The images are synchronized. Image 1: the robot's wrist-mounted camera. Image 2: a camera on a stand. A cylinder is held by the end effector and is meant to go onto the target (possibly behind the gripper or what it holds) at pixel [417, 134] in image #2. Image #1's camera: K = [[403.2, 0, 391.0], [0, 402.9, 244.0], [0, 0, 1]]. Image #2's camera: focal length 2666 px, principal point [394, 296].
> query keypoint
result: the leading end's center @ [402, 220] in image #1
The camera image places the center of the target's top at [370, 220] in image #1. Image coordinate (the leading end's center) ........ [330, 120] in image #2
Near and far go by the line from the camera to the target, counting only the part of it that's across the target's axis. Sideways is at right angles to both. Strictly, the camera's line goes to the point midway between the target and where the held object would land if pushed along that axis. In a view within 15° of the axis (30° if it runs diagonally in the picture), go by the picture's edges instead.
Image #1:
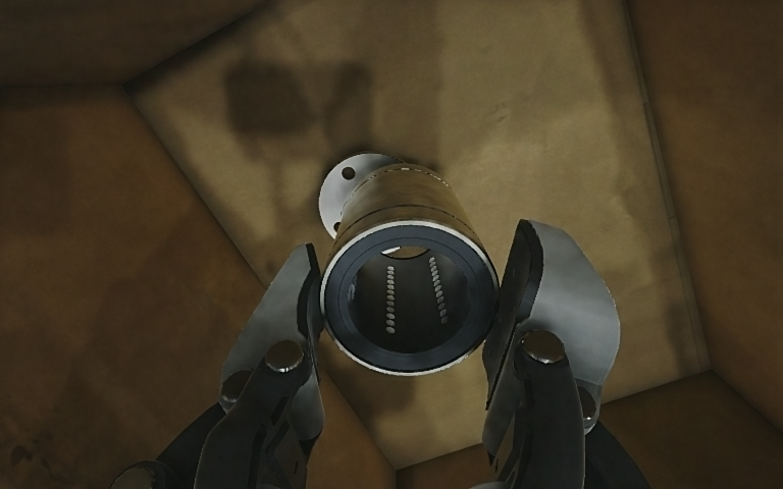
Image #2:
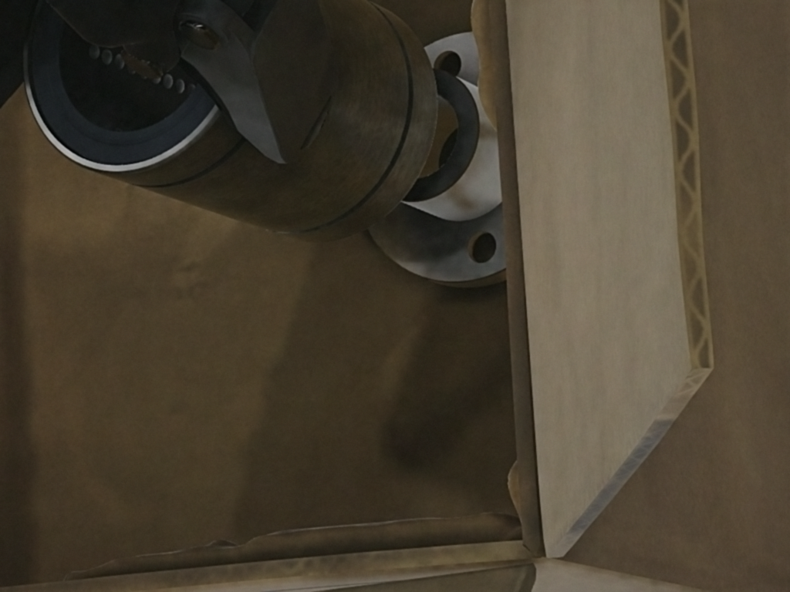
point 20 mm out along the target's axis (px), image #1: [368, 236]
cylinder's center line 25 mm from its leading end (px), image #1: [404, 242]
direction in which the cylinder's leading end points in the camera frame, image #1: [0.00, -0.39, 0.92]
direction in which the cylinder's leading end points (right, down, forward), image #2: [0.50, 0.16, 0.85]
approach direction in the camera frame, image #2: [0.50, 0.17, 0.85]
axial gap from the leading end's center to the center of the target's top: 10 mm
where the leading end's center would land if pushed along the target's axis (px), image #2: [355, 131]
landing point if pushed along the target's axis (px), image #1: [402, 213]
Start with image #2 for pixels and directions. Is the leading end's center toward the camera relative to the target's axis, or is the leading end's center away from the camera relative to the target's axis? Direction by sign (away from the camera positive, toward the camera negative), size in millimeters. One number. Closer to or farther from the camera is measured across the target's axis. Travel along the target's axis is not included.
14
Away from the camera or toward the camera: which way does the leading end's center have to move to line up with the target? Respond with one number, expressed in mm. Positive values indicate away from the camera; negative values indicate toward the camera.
-14
